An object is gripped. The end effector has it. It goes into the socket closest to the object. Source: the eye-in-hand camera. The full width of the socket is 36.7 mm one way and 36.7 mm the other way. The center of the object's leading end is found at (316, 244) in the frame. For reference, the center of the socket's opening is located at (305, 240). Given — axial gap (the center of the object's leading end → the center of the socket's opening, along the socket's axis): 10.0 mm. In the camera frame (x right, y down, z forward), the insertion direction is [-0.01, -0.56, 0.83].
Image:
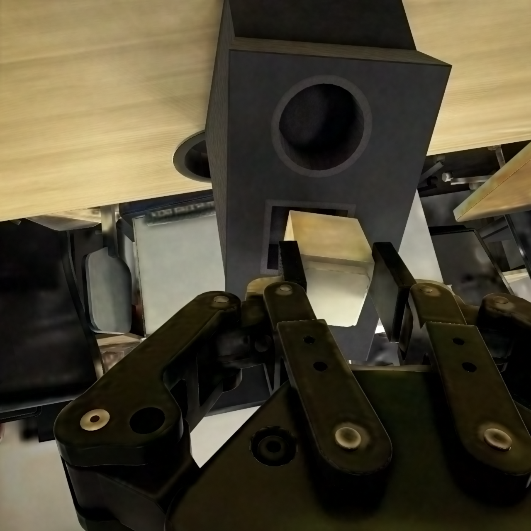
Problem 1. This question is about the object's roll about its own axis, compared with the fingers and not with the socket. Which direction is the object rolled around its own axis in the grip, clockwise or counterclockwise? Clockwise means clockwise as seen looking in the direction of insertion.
Clockwise
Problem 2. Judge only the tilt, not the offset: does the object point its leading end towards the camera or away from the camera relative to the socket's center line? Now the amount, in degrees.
1 degree away
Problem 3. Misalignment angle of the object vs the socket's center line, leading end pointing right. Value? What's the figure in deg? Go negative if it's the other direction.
-1
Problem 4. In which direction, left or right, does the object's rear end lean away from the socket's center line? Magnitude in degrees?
1 degree right
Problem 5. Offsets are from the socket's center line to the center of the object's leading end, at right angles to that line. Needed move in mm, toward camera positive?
-3.2 mm
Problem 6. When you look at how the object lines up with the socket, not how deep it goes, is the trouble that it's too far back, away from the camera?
No
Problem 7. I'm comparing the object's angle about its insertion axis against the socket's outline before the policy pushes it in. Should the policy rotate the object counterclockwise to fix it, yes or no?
Yes.
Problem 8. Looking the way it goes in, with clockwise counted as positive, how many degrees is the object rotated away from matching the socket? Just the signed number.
+5
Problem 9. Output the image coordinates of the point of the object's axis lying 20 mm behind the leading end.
(321, 266)
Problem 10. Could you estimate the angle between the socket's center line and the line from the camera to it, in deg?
31
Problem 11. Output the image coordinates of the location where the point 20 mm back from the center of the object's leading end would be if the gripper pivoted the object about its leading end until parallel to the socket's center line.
(321, 267)
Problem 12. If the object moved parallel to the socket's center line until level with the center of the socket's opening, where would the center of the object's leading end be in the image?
(314, 233)
